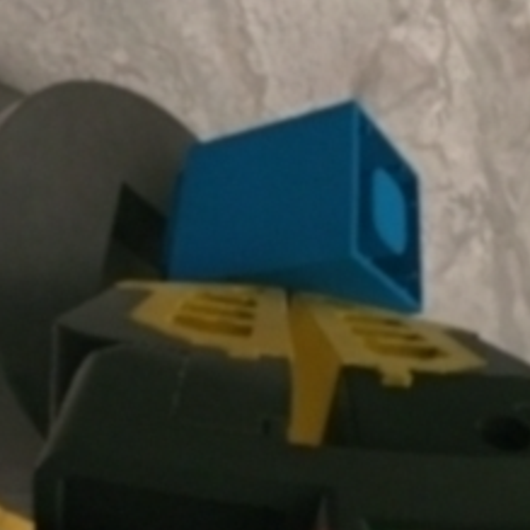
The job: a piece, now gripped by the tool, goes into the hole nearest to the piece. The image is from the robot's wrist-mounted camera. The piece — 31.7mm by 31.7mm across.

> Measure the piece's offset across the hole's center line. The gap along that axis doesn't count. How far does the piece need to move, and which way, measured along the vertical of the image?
5.0 mm toward the bottom
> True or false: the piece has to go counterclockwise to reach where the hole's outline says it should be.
False.
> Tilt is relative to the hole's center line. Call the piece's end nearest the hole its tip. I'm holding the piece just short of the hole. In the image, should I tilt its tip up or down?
Down
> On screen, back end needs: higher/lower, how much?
Higher, 10°
